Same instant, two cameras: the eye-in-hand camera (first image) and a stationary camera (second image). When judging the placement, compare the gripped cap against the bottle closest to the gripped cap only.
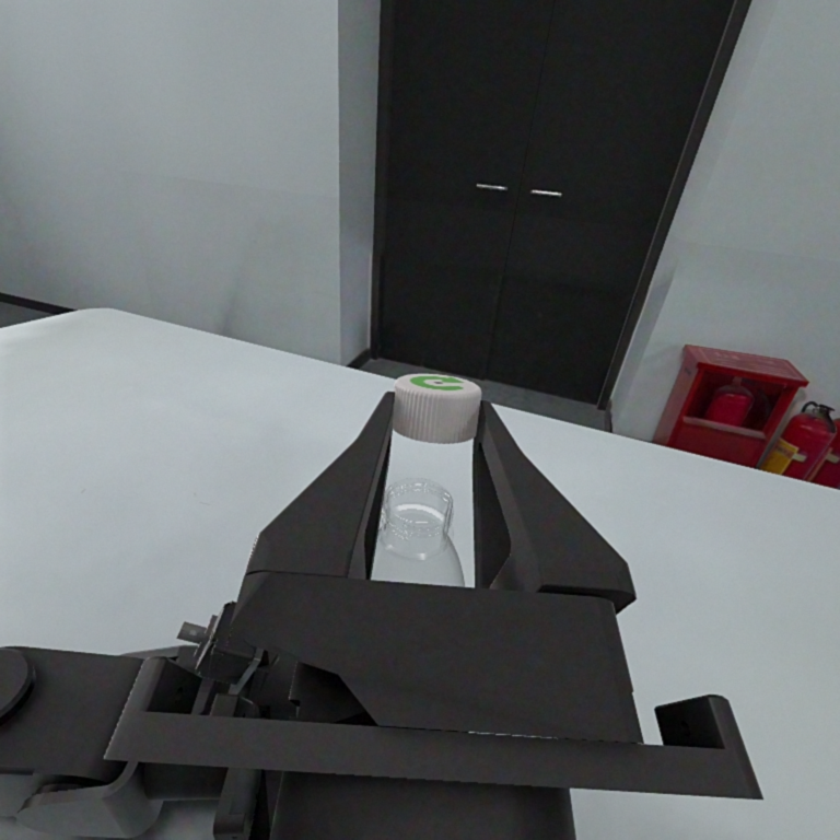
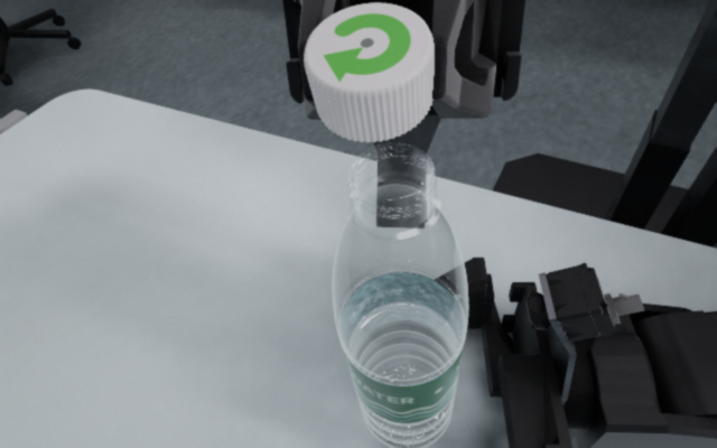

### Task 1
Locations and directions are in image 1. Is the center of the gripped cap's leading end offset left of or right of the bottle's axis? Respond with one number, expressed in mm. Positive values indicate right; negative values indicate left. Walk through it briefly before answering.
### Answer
Lower end at [433, 427], bottle at [418, 499]
Gap along the axis ≈ 30.8 mm
Pushed straight on, it lands at [425, 492]
Its miss has a component of 6.4 px right
Scale that way ≈ 2.5 px/mm
Offset = 6.4 / 2.5 = 2.6 mm
So: +2.6
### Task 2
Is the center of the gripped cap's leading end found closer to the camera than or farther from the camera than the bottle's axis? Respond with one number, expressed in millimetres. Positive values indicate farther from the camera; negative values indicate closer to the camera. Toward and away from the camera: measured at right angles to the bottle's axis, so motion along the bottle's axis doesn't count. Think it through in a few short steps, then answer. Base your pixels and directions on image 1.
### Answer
Image 1: lower end at [433, 427], bottle at [418, 499]
Image 2: lower end at [374, 95], bottle at [391, 169]
Let g be the gap along the axis, d the offset away from image 1's camera, and s the offset to the right in image 1
s ≈ 2.6 mm
In image 1 it looks 26.1 mm out along the axis: 0.75 g + 0.66 d - 0.01 s = 26.1
In image 2 it looks 20.0 mm out along the axis: 0.73 g - 0.67 d + 0.13 s = 20.0
Solving: g = 31.0 mm, d = 4.4 mm
So: +4.4
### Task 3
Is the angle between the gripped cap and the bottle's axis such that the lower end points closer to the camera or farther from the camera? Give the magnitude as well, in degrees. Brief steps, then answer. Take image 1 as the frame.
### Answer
If it were straight, the gripped cap would be seen about 59° from end-on
It's seen about 71° from end-on
Its back end leans 71 - 59 = 12° farther from the camera, so its lower end points closer to the camera
So: Closer, 12°
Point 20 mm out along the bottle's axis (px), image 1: [423, 457]
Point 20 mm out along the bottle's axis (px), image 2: [388, 118]
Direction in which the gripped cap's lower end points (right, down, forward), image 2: [0.13, 0.46, 0.88]
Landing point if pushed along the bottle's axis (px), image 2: [381, 178]
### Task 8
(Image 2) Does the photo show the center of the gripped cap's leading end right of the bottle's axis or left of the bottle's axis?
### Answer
Left
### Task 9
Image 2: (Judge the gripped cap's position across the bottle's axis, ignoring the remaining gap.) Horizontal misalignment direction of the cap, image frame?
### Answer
left
